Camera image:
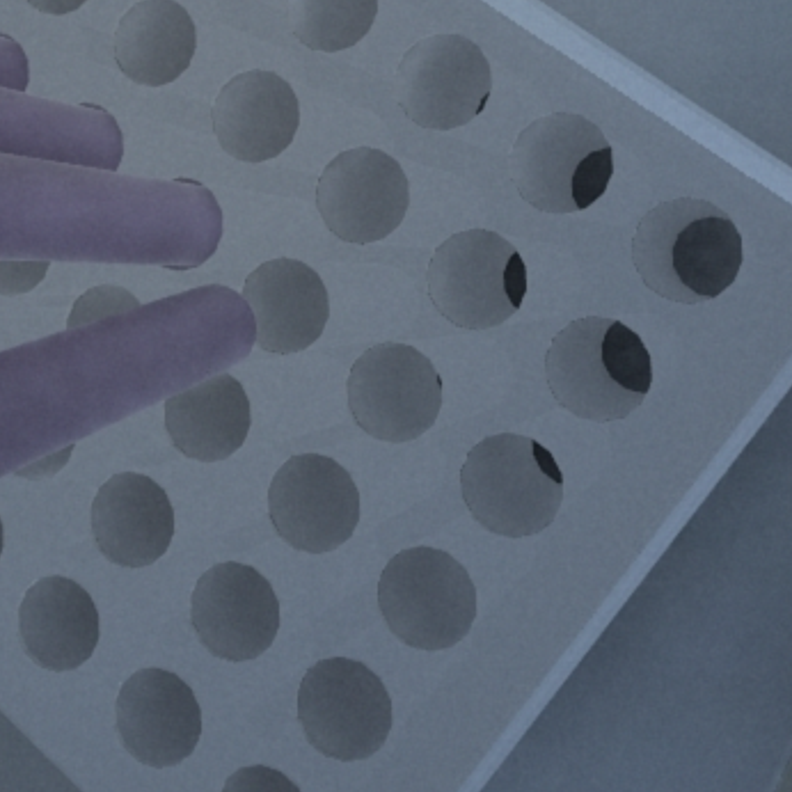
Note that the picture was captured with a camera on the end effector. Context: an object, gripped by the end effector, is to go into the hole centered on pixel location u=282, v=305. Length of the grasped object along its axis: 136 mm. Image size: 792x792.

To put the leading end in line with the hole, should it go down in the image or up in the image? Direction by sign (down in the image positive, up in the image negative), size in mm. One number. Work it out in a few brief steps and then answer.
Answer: Leading end at (220, 325), hole at (282, 305)
Gap along the axis ≈ 3.3 mm
Pushed straight in, it lands at (231, 324)
Its miss has a component of 16.3 px down in the image
Scale that way ≈ 10.06 px/mm
Offset = 16.3 / 10.06 = 1.6 mm
=> -1.6
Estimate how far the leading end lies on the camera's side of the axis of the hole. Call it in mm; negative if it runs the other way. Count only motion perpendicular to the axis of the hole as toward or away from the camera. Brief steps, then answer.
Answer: Leading end at (220, 325), hole at (282, 305)
Gap along the axis ≈ 3.3 mm
Pushed straight in, it lands at (231, 324)
Its miss has a component of 51.9 px farther from the camera
Scale that way ≈ 9.52 px/mm
Offset = 51.9 / 9.52 = 5.5 mm
=> -5.5
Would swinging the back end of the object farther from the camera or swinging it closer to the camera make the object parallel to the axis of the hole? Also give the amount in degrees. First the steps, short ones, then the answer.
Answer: If it were straight, the object would be seen about 19° from end-on
It's seen about 22° from end-on
Its back end leans 22 - 19 = 3° farther from the camera, so its leading end points closer to the camera
=> 3° closer
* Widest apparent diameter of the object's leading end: 86 px
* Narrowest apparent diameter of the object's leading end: 78 px
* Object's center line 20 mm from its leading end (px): (141, 356)
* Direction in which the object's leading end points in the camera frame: [0.42, -0.01, 0.91]
